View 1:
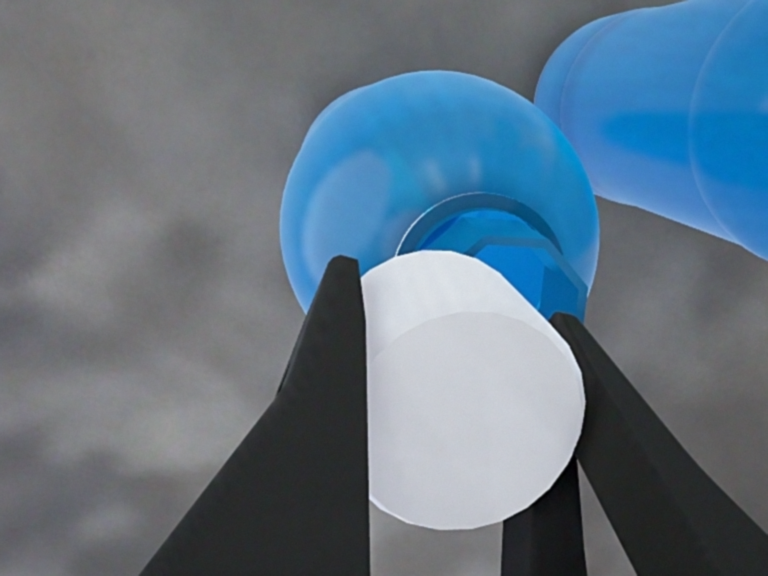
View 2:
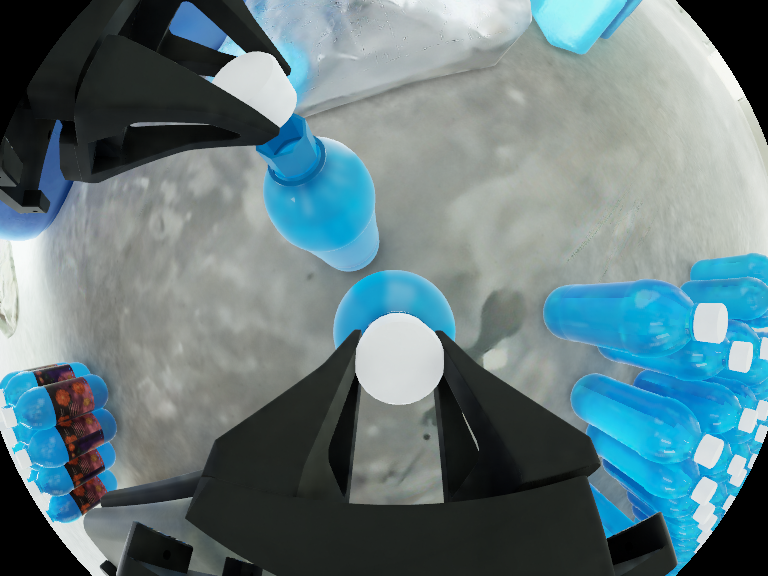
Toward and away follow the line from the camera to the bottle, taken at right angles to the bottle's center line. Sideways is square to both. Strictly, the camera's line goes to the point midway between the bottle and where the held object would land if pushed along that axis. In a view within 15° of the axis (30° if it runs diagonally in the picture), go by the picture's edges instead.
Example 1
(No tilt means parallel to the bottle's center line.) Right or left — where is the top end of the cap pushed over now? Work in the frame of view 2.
It is pushed over to the left.
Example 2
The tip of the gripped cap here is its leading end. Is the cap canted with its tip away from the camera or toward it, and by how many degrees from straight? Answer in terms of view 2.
Tip away from the camera, 2°
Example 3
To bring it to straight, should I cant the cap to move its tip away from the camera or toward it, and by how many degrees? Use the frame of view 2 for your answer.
Tip toward the camera, 2°
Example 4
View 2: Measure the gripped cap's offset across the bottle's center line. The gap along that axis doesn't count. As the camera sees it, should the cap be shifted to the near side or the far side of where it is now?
the near side
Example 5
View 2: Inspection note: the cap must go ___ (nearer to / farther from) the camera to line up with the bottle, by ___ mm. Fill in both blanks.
Nearer to, 13.6 mm
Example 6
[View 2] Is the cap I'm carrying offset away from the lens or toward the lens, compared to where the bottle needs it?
It's offset away from the lens.
